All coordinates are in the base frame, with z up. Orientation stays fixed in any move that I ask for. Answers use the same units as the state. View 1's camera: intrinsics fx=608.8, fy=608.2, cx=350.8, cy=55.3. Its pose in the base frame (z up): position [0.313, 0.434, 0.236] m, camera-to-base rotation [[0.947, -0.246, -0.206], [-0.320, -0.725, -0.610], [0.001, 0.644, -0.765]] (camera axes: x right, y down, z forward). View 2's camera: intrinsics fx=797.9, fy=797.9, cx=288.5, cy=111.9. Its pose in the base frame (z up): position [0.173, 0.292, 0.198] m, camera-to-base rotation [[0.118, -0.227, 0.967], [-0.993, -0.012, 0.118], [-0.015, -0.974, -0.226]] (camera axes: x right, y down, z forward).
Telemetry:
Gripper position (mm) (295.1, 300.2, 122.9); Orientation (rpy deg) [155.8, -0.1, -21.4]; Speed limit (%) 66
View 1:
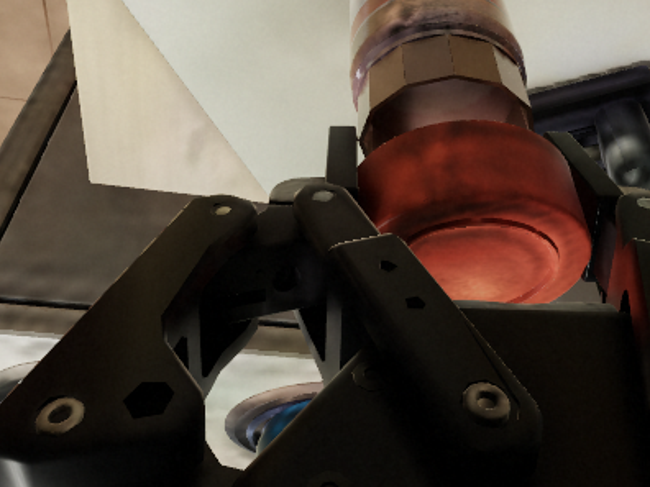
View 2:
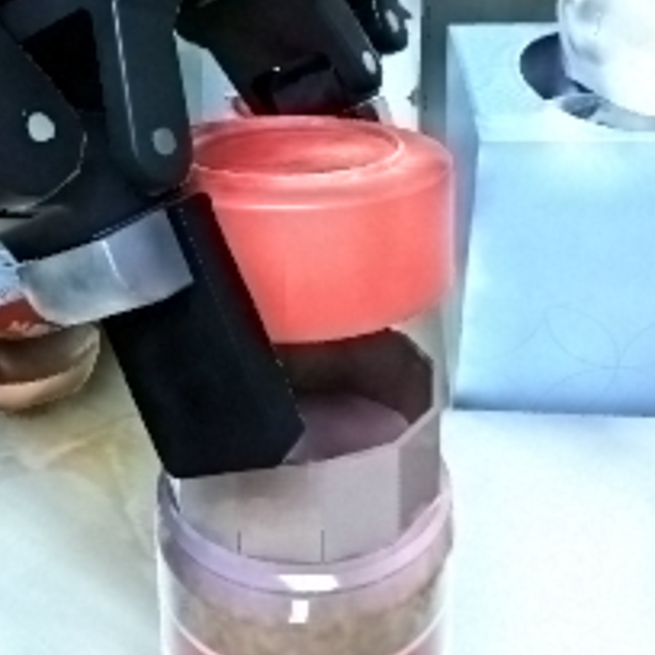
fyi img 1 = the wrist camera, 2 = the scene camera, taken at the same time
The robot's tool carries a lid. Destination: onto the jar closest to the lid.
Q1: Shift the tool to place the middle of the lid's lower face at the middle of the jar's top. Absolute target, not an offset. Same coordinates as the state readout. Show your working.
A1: Now at (295.1, 300.2, 122.9)
Move by (-0.6, -2.4, -20.8)
x: 295.1 - 0.6 = 294.5
y: 300.2 - 2.4 = 297.8
z: 122.9 - 20.8 = 102.1
Answer: (294.5, 297.8, 102.1)

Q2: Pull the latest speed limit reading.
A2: 66%
